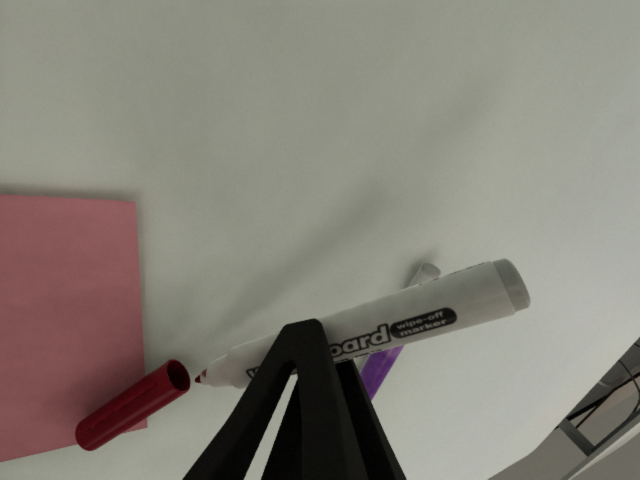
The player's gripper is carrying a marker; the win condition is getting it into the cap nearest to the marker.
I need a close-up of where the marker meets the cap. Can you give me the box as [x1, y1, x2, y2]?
[150, 310, 270, 430]
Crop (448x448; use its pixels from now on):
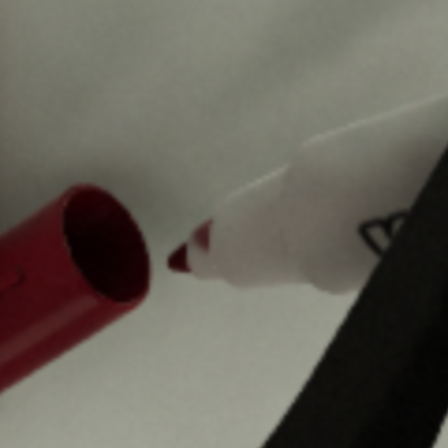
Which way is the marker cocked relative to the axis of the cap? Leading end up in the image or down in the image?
Up
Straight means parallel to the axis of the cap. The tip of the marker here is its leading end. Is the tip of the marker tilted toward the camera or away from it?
away
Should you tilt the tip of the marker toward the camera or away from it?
toward
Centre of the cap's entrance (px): (107, 244)
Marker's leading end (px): (167, 263)
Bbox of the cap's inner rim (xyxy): [64, 189, 147, 301]
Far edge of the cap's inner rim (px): (135, 227)
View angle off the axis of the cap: 61°
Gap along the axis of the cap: 0.0039 m
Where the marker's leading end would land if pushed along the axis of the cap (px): (138, 283)
